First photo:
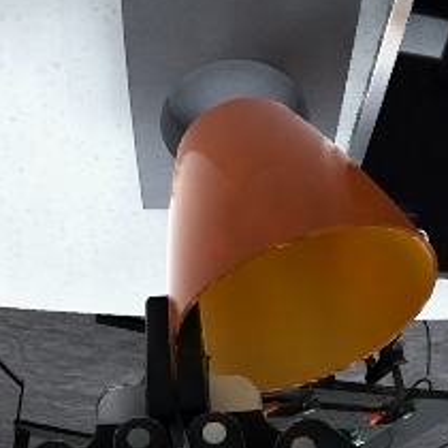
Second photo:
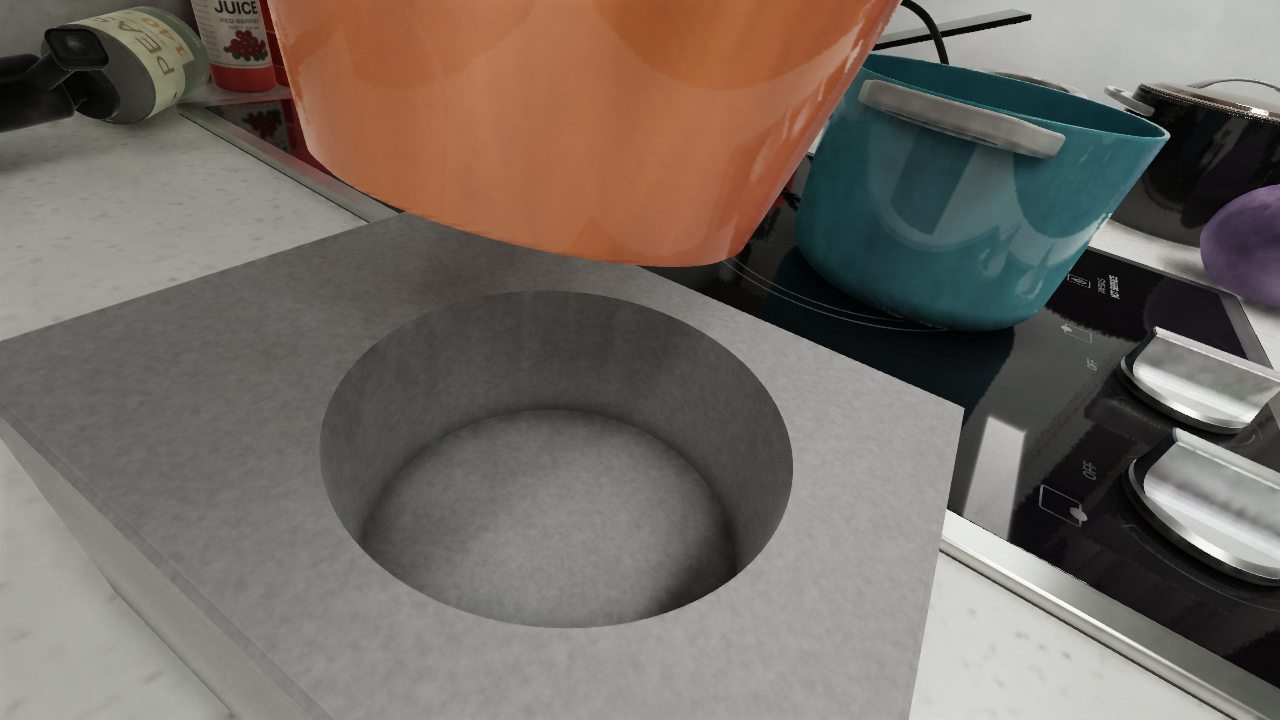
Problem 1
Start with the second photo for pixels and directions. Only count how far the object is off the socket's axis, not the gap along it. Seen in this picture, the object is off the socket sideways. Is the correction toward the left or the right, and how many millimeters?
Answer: Toward the right, 6 mm
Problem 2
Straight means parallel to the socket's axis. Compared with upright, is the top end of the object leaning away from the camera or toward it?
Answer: away
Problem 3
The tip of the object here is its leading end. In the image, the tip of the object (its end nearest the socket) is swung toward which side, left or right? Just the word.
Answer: left
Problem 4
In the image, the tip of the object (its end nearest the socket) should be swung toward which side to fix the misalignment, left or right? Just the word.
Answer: right
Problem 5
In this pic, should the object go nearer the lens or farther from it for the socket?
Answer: Nearer
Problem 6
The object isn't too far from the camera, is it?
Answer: Yes, it is.
